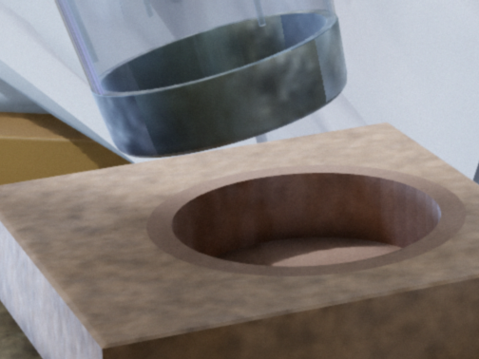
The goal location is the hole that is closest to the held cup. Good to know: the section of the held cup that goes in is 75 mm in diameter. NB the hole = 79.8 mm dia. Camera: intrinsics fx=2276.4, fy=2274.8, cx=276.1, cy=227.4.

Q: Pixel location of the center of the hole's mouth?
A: [306, 217]

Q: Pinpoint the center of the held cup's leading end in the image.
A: [233, 117]

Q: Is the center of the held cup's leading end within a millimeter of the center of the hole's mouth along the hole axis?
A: No

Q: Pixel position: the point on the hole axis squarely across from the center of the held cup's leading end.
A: [301, 118]

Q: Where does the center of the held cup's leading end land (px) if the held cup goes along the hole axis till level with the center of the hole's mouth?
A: [238, 215]

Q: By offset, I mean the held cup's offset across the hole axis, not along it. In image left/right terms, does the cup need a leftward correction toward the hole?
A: No

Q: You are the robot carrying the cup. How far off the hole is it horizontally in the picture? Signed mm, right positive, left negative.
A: -20.0 mm

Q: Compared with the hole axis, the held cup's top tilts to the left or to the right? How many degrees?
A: Left, 13 degrees

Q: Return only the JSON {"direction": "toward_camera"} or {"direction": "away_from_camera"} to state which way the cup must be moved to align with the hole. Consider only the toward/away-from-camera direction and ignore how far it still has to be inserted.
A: {"direction": "toward_camera"}

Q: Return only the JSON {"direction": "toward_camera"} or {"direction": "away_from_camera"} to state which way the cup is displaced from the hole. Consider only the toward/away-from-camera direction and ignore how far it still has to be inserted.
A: {"direction": "away_from_camera"}

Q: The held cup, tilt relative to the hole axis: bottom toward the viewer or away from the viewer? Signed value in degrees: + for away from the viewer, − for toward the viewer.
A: -4

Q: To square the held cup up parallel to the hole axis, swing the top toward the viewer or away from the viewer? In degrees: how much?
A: Toward, 4 degrees
